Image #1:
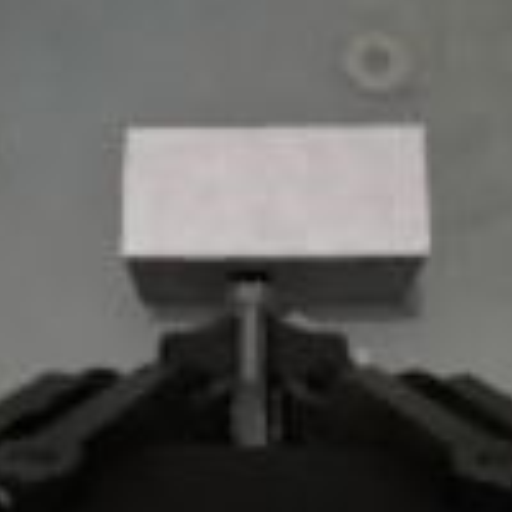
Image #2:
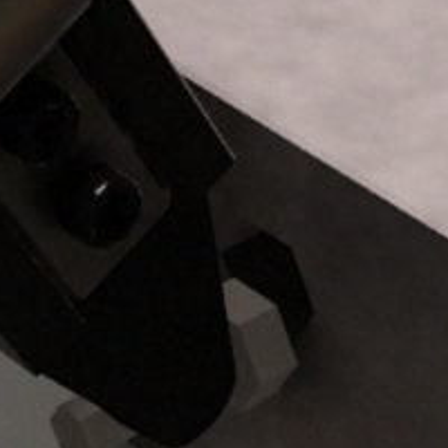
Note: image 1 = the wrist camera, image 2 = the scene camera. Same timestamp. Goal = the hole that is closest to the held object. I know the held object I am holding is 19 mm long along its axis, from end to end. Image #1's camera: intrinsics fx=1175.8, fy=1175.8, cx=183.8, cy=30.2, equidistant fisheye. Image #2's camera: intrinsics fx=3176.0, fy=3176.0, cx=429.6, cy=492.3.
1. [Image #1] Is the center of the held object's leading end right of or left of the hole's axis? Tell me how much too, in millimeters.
0.1 mm left
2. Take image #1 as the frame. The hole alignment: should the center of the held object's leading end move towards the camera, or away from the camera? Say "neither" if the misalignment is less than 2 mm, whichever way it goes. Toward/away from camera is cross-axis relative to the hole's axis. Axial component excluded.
towards
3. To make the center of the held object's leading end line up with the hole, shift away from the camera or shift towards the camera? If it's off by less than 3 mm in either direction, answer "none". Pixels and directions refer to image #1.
towards
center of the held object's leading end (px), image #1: (250, 288)
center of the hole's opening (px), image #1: (250, 276)
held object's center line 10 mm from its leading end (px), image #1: (250, 336)
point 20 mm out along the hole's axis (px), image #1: (250, 375)
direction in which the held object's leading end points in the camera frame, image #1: [0.02, -0.90, 0.44]
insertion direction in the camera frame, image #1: [0.02, -0.90, 0.44]
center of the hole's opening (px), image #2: (267, 282)
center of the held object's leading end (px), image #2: (255, 335)
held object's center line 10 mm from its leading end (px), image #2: (159, 387)
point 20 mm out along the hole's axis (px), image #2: (71, 387)
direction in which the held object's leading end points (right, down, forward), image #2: [0.72, -0.43, 0.55]
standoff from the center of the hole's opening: 1.2 mm
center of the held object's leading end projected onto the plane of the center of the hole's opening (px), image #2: (267, 329)
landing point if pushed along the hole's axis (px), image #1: (250, 282)
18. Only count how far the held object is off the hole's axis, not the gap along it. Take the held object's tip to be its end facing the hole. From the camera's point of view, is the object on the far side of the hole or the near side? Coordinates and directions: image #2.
The far side
